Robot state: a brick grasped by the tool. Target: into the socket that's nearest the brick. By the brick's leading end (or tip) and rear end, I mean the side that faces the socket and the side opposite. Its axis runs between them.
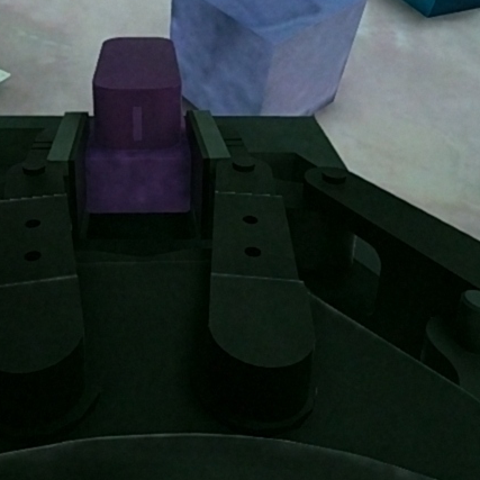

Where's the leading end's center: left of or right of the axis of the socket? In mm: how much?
0 mm
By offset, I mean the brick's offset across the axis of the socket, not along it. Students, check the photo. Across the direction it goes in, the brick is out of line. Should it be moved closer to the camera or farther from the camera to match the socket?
Closer
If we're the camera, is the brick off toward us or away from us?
away from us
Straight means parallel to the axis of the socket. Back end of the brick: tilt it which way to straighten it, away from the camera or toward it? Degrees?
Toward the camera, 4°
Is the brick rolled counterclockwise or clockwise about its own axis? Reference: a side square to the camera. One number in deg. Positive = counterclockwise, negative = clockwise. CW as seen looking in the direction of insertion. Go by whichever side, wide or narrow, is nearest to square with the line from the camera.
-1
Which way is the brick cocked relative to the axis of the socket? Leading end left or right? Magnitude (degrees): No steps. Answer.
0°
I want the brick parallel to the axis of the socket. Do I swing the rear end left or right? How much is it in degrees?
0°
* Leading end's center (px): [138, 161]
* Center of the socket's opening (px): [138, 174]
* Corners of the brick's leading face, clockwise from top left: [101, 124], [177, 124], [190, 212], [86, 213]
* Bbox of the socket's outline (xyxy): [75, 128, 196, 239]
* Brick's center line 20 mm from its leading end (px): [138, 107]
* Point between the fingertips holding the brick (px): [138, 149]
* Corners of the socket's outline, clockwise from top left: [96, 128], [182, 128], [196, 239], [75, 238]
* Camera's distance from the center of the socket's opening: 18.4 cm
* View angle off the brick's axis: 62°
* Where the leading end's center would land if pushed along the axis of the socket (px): [139, 171]
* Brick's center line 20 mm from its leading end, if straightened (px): [138, 108]
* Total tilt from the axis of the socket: 4°
